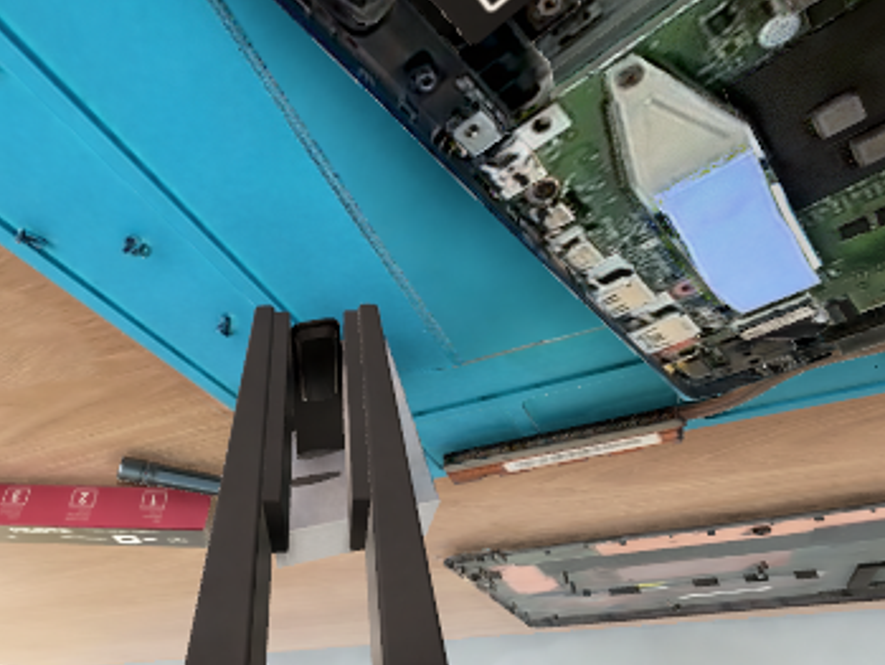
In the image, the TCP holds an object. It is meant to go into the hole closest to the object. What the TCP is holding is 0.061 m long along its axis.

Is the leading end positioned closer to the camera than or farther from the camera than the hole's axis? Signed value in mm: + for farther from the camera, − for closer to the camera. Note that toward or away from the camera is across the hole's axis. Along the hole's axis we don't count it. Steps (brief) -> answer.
Leading end at (322, 455), hole at (314, 479)
Gap along the axis ≈ 0.7 mm
Pushed straight in, it lands at (322, 456)
Its miss has a component of 22.3 px farther from the camera
Scale that way ≈ 3.4 px/mm
Offset = 22.3 / 3.4 = 6.6 mm
Final answer: 6.6
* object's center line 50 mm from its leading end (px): (318, 354)
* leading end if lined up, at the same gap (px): (314, 478)
